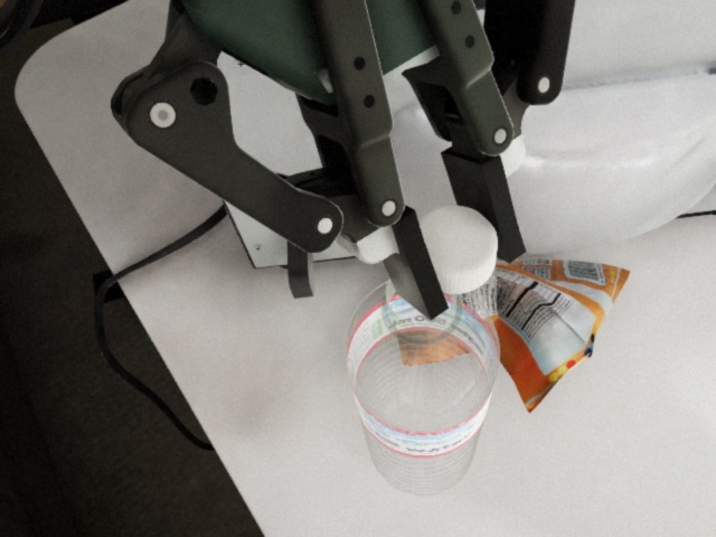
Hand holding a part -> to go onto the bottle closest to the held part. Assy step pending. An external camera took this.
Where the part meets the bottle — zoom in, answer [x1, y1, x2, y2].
[370, 150, 590, 370]
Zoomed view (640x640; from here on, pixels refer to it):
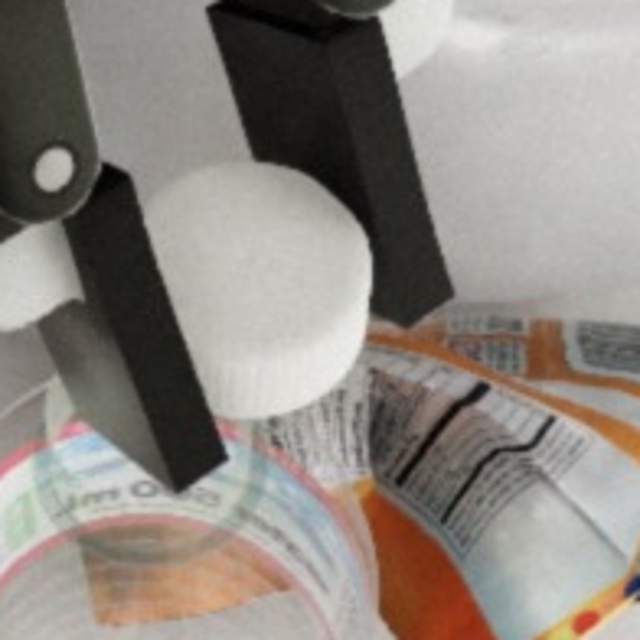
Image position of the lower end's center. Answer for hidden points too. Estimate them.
[241, 311]
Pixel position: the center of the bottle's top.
[148, 455]
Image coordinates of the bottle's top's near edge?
[141, 564]
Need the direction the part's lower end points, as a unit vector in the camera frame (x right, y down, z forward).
[0.10, 0.51, 0.85]
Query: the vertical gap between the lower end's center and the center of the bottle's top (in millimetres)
17.9 mm
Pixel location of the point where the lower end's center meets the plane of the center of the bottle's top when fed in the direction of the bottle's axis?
[234, 389]
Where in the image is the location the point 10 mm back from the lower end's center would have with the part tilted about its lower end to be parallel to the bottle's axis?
[245, 262]
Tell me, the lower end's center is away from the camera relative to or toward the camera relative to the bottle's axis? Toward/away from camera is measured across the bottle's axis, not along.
away
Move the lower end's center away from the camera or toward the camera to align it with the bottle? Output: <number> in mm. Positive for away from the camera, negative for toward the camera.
-9.7
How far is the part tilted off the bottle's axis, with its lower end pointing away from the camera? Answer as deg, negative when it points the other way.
0
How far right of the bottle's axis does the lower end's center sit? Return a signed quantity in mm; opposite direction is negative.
+9.9
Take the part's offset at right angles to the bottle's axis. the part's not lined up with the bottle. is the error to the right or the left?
to the right
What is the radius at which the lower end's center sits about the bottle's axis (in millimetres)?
13.8 mm
